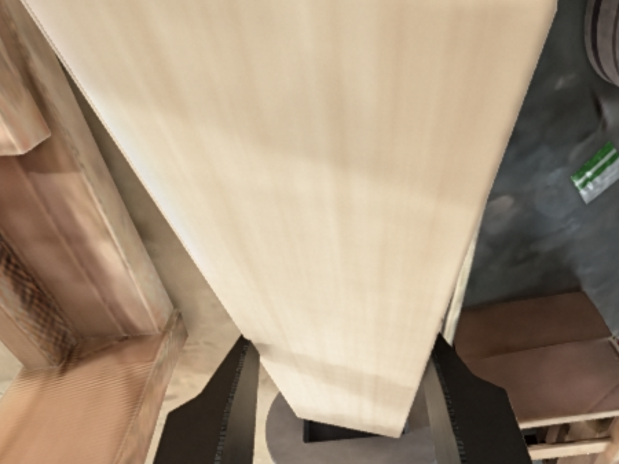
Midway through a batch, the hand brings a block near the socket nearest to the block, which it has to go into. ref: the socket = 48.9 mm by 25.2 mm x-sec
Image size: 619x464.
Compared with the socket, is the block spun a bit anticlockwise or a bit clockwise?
clockwise
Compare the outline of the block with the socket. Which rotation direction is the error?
Clockwise
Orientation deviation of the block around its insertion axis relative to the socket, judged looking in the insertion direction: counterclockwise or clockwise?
clockwise
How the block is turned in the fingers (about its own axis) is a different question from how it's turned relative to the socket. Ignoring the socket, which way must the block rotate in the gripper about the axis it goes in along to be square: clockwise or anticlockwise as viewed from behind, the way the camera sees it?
anticlockwise
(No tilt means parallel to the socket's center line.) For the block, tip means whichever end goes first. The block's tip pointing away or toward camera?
away
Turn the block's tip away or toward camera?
toward
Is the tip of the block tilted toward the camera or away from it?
away
